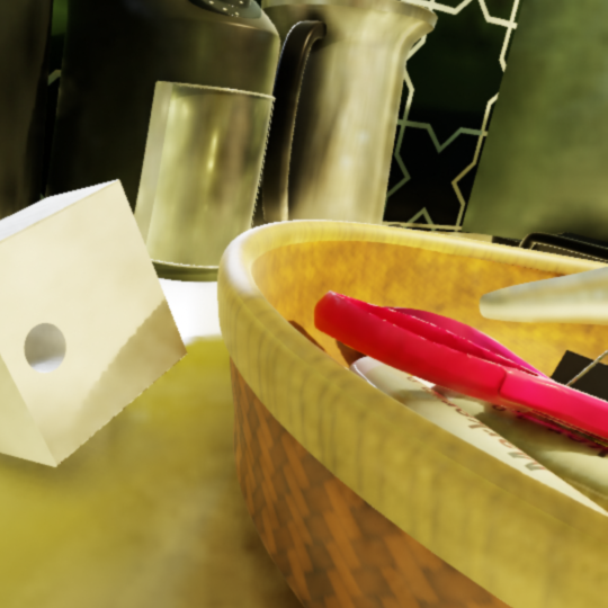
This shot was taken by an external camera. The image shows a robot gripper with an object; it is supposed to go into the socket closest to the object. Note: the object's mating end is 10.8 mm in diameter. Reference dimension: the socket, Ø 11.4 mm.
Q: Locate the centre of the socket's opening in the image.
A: (45,347)
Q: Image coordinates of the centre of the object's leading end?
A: (482,306)
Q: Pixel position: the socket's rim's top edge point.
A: (46,322)
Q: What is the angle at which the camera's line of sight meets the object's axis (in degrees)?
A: 70.1 deg
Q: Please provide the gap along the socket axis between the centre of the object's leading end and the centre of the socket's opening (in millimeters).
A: 95 mm
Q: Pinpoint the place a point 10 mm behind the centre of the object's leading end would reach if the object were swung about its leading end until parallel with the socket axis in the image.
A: (577,304)
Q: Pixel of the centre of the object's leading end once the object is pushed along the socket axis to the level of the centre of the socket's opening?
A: (43,316)
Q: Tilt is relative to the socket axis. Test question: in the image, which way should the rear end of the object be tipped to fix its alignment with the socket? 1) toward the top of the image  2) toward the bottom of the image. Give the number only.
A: 2
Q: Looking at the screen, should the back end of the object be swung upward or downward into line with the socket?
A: downward
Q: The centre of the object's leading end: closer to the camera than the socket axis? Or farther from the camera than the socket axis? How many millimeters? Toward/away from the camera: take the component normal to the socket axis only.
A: Closer, 1 mm
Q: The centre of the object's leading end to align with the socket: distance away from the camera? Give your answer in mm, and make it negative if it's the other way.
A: 1
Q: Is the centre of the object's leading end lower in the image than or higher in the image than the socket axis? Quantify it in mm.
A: Higher, 7 mm
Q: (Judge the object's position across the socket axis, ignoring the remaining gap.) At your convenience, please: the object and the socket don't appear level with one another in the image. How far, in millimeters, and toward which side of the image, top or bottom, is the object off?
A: Toward the top, 7 mm
